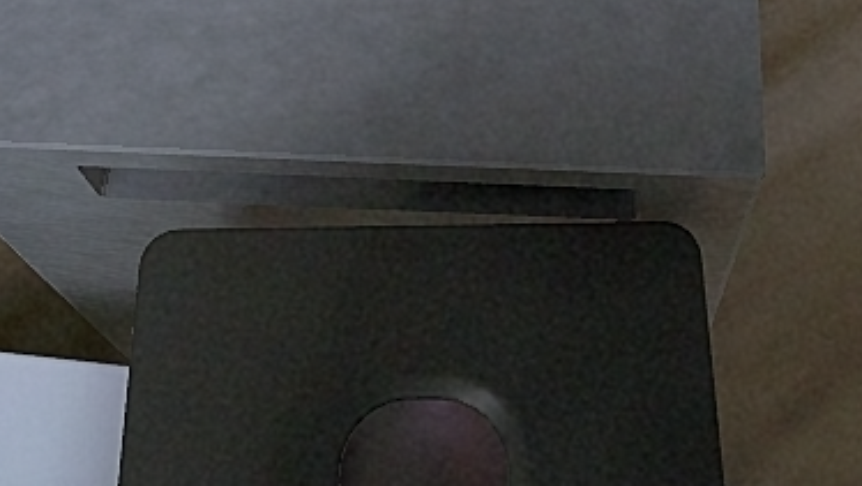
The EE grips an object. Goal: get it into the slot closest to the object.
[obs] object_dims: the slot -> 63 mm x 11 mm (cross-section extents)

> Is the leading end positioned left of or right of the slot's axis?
Right
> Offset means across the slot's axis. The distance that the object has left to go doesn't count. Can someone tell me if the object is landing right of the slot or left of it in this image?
It's landing right of it.
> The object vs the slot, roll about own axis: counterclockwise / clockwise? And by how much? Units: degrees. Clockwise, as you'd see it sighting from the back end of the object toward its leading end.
Clockwise, 4°
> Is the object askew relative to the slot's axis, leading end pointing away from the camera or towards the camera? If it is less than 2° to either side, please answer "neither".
neither
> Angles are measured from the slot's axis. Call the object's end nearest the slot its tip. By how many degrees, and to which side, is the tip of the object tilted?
5° to the left
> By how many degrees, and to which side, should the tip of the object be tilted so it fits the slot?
5° to the right
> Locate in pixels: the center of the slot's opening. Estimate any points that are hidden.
[360, 193]
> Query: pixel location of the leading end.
[423, 234]
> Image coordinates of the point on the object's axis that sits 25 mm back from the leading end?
[423, 476]
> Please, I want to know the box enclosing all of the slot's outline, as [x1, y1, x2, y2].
[75, 165, 641, 220]
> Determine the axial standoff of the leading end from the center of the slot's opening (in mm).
4 mm
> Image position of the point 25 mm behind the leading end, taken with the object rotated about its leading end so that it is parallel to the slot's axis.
[403, 475]
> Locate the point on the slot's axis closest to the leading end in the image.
[356, 230]
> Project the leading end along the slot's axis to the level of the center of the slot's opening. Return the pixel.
[426, 197]
